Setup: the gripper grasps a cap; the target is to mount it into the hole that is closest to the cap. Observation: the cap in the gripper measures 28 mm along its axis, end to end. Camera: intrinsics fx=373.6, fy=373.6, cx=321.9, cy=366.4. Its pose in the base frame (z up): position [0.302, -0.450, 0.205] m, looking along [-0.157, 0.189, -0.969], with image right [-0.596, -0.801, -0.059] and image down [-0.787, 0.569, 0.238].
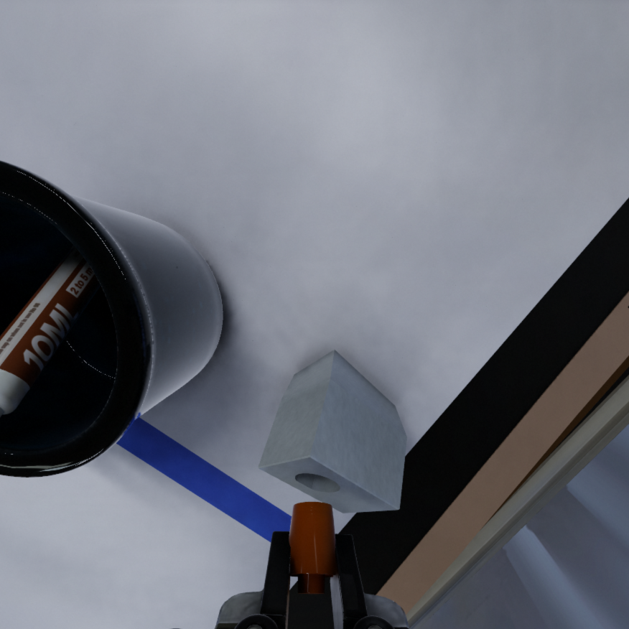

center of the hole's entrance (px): [317, 483]
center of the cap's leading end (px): [312, 506]
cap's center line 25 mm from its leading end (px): [311, 582]
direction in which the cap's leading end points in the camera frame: [0.01, -0.84, 0.54]
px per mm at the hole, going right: 2.5
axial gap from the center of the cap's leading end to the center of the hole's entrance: 10.0 mm
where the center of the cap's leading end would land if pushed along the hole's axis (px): [318, 480]
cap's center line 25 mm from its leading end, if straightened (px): [295, 579]

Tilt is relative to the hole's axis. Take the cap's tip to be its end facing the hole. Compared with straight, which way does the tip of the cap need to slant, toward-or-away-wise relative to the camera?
Away from the camera

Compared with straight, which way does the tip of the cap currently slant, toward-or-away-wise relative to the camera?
Toward the camera

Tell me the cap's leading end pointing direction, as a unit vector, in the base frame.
[0.57, -0.38, -0.73]

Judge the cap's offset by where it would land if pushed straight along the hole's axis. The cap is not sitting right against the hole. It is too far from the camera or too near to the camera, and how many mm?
Too near to the camera, by 3.0 mm.

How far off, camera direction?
3.0 mm too close to the camera.

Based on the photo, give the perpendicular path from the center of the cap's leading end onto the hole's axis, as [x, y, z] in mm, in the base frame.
[-1.4, 1.9, -2.0]
